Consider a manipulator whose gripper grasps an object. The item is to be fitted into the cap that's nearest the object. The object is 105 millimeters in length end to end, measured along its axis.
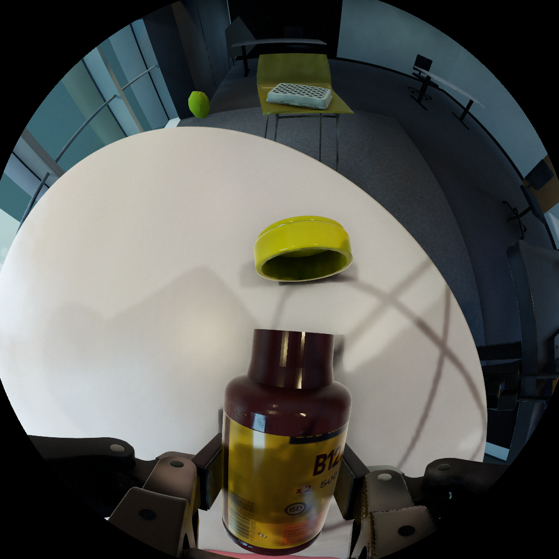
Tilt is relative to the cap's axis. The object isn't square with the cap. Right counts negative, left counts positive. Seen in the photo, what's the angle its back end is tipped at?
9.1°

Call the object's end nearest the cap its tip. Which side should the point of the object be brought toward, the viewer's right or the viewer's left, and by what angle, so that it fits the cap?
The viewer's left, 9.1°

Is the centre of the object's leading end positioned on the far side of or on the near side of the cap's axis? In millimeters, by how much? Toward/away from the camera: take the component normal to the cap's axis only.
far side, 1.3 mm

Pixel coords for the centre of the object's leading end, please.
(293, 333)

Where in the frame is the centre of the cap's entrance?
(304, 267)

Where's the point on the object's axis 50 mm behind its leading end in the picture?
(282, 449)

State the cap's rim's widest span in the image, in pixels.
86 px

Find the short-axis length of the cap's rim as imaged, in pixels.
30 px

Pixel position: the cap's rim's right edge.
(346, 263)

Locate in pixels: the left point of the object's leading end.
(254, 329)

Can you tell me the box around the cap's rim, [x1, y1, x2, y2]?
[261, 249, 347, 280]

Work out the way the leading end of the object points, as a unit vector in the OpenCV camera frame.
[0.09, -0.95, 0.29]

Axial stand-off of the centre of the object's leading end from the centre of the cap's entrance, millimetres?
25.6 mm

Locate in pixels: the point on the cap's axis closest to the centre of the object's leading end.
(311, 331)

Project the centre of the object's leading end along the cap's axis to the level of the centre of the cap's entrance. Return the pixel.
(288, 270)
